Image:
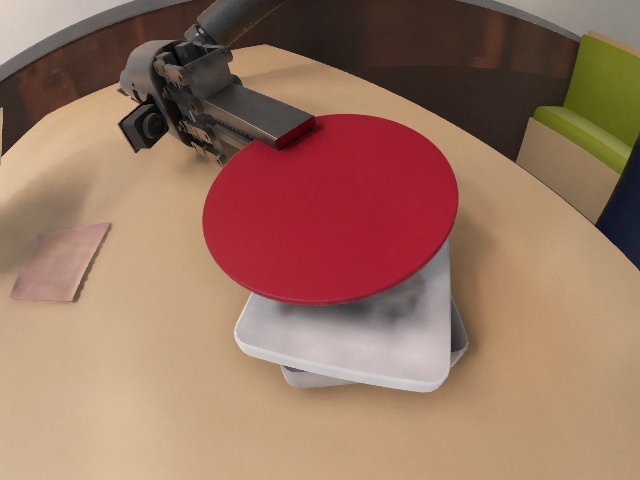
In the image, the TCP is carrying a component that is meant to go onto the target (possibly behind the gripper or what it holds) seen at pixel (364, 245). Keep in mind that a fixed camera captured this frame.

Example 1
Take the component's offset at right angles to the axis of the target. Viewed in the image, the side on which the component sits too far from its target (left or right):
Left
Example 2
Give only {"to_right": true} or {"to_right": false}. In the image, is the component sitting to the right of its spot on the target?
{"to_right": false}
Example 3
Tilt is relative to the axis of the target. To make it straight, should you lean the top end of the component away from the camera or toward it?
away
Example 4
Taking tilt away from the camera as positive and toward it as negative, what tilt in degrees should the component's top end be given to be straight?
+9°
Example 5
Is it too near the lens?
No
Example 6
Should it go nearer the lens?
Yes
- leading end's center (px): (325, 185)
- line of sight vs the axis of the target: 45 deg
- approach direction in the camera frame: [0.04, 0.72, 0.69]
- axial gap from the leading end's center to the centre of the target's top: 15.1 mm
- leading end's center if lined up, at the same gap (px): (366, 211)
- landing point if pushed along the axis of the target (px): (326, 218)
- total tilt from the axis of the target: 11 deg
